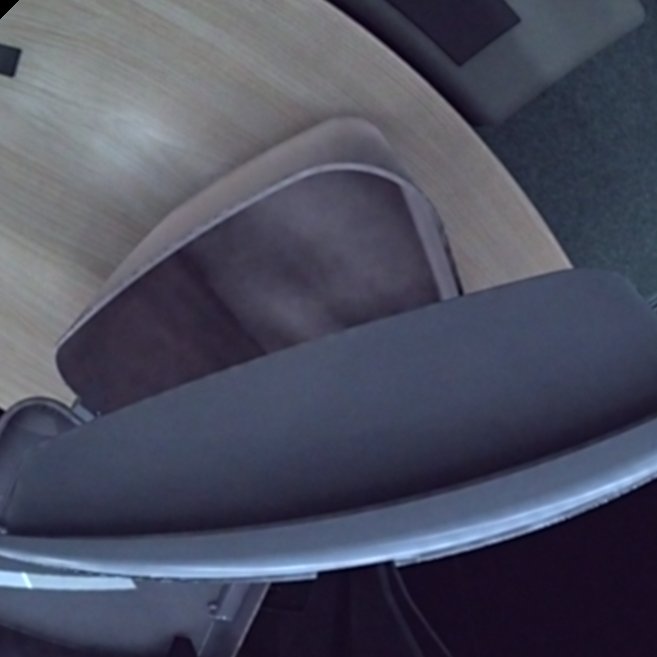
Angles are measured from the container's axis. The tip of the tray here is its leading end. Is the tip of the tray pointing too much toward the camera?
Yes
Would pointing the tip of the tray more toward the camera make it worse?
Yes
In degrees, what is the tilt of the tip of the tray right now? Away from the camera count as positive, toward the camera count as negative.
-9°
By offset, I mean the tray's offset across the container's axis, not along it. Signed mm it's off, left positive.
-20.6 mm
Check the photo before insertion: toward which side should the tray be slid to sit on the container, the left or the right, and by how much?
The left, 20.6 mm
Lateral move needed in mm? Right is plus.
-20.6 mm
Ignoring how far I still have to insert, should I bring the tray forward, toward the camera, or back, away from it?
I should bring it back.
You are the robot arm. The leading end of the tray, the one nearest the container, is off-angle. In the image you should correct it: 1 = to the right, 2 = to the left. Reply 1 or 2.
1
